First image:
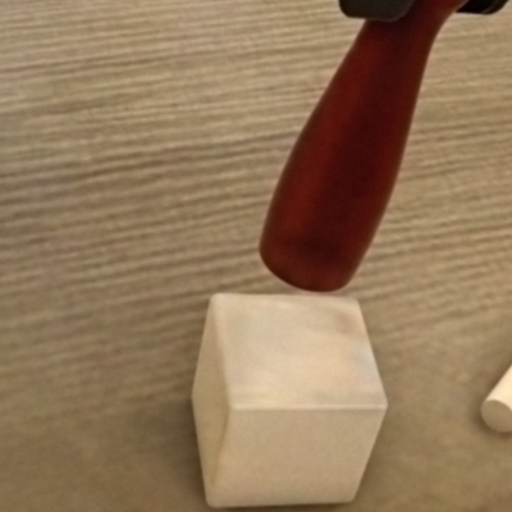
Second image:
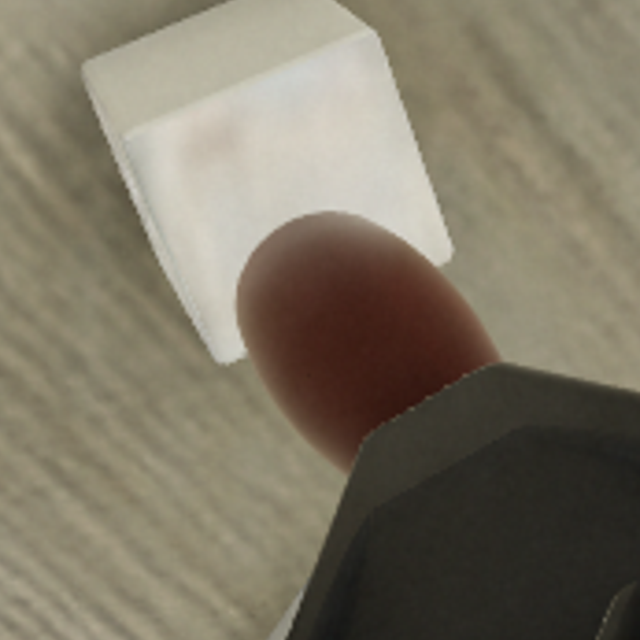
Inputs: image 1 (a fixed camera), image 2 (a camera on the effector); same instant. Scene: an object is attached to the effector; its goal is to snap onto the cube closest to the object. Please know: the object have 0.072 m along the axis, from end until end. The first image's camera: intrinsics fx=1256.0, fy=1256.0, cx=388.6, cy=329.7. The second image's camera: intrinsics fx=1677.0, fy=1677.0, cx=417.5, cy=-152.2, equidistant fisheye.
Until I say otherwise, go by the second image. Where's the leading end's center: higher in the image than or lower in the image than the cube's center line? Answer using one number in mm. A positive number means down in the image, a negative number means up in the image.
2

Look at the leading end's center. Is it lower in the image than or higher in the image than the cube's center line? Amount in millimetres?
2 mm lower

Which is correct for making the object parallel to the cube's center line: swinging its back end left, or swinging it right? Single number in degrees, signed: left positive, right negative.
-3

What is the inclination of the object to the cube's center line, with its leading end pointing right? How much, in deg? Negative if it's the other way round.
3

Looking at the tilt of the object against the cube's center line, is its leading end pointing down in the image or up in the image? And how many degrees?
6 deg down

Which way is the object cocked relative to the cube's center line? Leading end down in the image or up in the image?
Down
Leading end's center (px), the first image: (305, 261)
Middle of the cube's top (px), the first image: (298, 345)
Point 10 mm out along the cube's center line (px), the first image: (307, 306)
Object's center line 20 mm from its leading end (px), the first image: (340, 171)
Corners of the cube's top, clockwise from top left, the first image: (210, 290), (357, 292), (390, 403), (230, 405)
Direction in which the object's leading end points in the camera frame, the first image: [-0.34, 0.72, 0.61]
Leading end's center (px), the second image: (323, 296)
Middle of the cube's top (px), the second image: (298, 205)
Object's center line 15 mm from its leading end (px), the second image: (364, 348)
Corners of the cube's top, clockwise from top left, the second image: (122, 142), (380, 30), (460, 261), (220, 372)
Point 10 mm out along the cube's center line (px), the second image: (327, 240)
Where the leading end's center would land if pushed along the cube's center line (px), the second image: (272, 229)
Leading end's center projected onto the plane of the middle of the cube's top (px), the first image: (288, 332)

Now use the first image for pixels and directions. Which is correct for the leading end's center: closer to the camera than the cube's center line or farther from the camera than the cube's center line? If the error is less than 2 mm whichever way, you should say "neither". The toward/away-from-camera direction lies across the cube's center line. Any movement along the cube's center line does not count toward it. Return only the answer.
Farther

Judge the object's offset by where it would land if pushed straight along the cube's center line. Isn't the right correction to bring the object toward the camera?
Yes
